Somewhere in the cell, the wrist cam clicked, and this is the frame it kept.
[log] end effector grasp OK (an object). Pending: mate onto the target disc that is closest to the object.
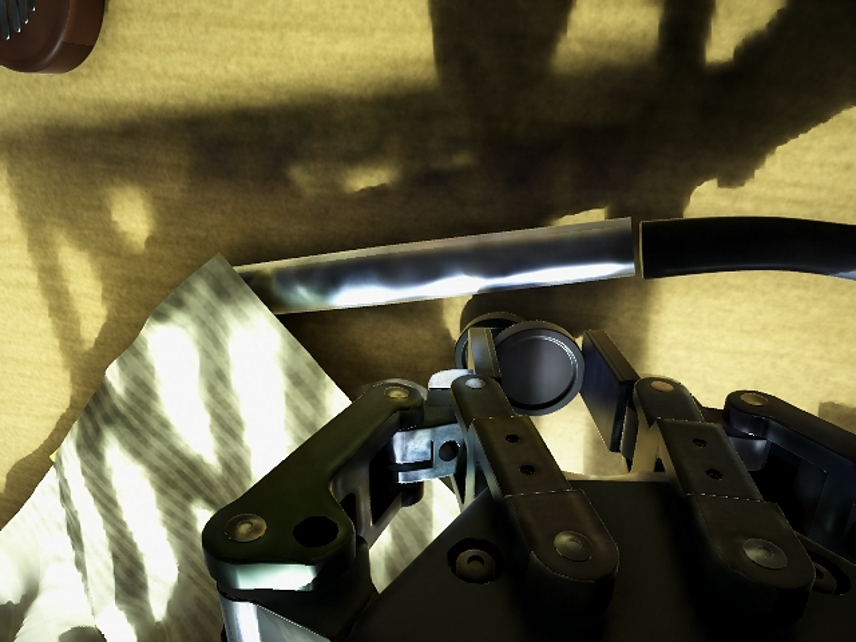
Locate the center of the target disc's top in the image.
(498, 361)

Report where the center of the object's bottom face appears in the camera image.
(531, 364)

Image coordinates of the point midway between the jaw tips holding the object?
(532, 356)

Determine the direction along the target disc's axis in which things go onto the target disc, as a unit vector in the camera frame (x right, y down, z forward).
[0.26, -0.37, 0.89]

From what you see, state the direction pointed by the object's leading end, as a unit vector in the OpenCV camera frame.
[0.02, -0.38, 0.92]

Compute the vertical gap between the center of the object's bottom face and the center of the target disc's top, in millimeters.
5.8

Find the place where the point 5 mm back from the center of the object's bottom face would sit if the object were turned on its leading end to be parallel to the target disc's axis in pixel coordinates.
(530, 371)

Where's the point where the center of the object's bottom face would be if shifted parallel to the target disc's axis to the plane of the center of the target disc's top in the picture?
(533, 357)

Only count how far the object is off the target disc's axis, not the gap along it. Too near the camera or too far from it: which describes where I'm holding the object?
Too near the camera.

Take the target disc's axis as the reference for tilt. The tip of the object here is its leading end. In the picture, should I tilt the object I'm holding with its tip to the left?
No

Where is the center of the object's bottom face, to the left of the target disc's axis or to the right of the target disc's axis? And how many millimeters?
10.9 mm right

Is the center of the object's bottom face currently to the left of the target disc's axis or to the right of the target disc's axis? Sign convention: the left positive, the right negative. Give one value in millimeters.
-10.9
